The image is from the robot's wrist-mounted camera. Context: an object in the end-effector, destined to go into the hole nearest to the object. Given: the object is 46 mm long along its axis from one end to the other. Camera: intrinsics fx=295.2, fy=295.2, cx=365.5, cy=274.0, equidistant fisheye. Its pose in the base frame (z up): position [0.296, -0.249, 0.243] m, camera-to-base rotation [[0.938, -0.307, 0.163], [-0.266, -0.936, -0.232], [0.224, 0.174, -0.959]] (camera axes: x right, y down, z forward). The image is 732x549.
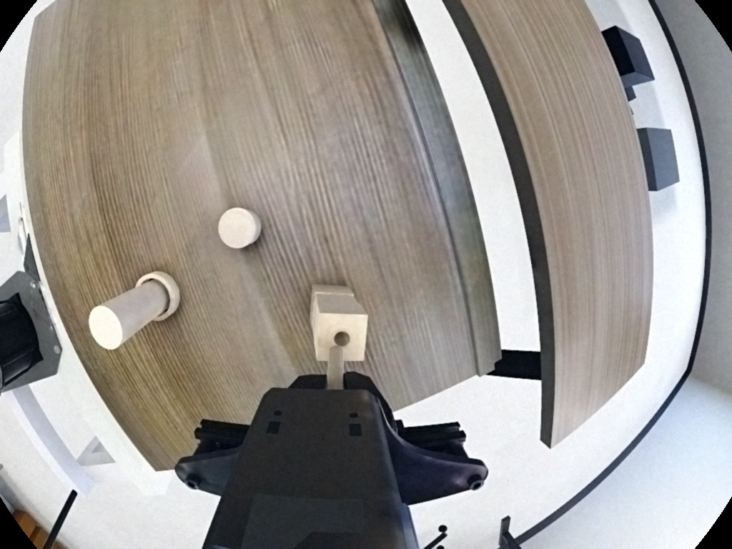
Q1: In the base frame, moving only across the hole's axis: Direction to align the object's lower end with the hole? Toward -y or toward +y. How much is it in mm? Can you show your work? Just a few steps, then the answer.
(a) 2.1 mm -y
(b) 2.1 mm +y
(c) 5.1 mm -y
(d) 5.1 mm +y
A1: Move to the right ≈ 5.7 mm, along [1.00, 0.00, 0.00]
Move away from the viewer ≈ -5.1 mm, along [0.00, -1.00, 0.00]
y: 5.7 × 0.0 + -5.1 × -1.0 = 5.1 mm
So: d
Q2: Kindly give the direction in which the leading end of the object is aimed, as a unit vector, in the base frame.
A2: [0.16, 0.04, -0.99]
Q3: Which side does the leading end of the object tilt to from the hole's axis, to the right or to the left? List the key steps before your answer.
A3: Leading end at (336, 351)
30 mm back along its center line: (335, 381)
If it were straight, that would be at (344, 376)
The difference has a component of 9.8 px to the left
At about 2.02 px/mm, that's 9.8 / 2.02 = 4.9 mm
Its tail end leans asin(4.9 / 30) = 9° that way, so its leading end points to the right
So: right
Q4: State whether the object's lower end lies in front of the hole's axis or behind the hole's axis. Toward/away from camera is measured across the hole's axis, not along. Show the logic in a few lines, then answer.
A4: Leading end at (336, 351), hole at (342, 339)
Gap along the axis ≈ 2.8 mm
Pushed straight in, it lands at (335, 349)
Its miss has a component of 7.9 px away from the viewer
Scale that way ≈ 1.53 px/mm
Offset = 7.9 / 1.53 = 5.2 mm
So: behind
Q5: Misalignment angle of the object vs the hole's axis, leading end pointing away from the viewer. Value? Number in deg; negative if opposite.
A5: -2
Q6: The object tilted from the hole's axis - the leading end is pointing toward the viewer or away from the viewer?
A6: toward
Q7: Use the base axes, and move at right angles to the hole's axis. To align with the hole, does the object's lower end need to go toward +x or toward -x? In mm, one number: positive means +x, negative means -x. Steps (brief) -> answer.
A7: Move to the right ≈ 5.7 mm, along [1.00, 0.00, 0.00]
Move away from the viewer ≈ -5.1 mm, along [0.00, -1.00, 0.00]
x: 5.7 × 1.0 + -5.1 × 0.0 = 5.7 mm
So: 5.7
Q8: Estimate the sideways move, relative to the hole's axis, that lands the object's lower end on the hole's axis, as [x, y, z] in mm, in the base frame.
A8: [5.7, 5.1, 0.0]
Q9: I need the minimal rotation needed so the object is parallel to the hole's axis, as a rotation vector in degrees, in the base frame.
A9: [-2, 9, 0]
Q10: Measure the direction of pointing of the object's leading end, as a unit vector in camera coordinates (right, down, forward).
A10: [-0.08, -0.26, 0.96]
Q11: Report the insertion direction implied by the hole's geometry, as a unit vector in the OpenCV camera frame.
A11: [-0.22, -0.17, 0.96]
